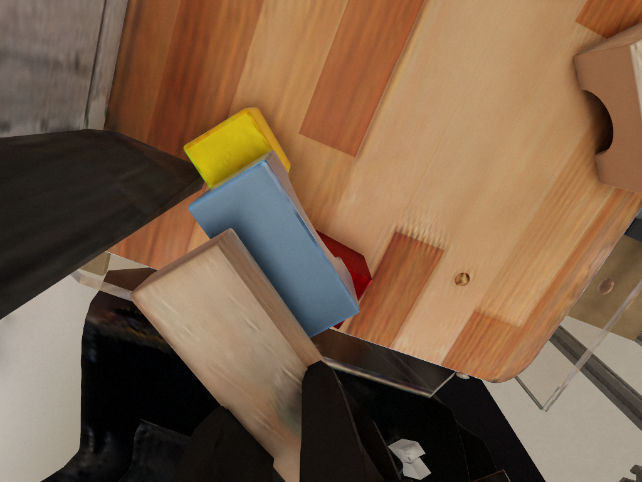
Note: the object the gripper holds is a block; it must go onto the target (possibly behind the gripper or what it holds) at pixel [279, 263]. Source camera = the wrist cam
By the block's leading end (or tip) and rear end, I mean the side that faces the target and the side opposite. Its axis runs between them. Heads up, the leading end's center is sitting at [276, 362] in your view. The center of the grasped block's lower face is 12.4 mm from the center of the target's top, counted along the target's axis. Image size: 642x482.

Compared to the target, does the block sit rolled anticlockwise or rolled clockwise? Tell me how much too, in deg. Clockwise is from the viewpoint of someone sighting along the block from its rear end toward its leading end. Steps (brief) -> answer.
Across its leading end, its midline runs from [241, 380] to [314, 344]
Matched to the target, that would run from [240, 380] to [314, 344]
So it's rolled about 1° anticlockwise
=> anticlockwise, 1°
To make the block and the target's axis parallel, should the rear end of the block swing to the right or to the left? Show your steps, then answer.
Leading end at [276, 362]
10 mm back along its center line: [271, 384]
If it were straight, that would be at [274, 385]
The difference has a component of 2.1 px to the left
At about 3.37 px/mm, that's 2.1 / 3.37 = 0.6 mm
Its rear end leans asin(0.6 / 10) = 3° that way, so its leading end points to the right
=> right
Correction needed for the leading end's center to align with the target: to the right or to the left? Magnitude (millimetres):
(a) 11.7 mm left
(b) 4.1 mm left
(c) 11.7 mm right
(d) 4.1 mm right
b
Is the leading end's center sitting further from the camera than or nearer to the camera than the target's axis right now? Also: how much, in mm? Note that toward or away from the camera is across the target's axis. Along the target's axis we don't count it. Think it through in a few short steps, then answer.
Leading end at [276, 362], target at [279, 263]
Gap along the axis ≈ 12.4 mm
Pushed straight on, it lands at [279, 339]
Its miss has a component of 75.1 px further from the camera
Scale that way ≈ 2.57 px/mm
Offset = 75.1 / 2.57 = 29.2 mm
=> further, 29.2 mm
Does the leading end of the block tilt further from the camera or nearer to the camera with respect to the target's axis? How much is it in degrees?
0°
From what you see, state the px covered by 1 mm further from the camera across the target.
2.8
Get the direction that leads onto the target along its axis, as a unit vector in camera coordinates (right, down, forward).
[-0.03, -0.35, 0.94]
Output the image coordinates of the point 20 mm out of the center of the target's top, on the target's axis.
[273, 293]
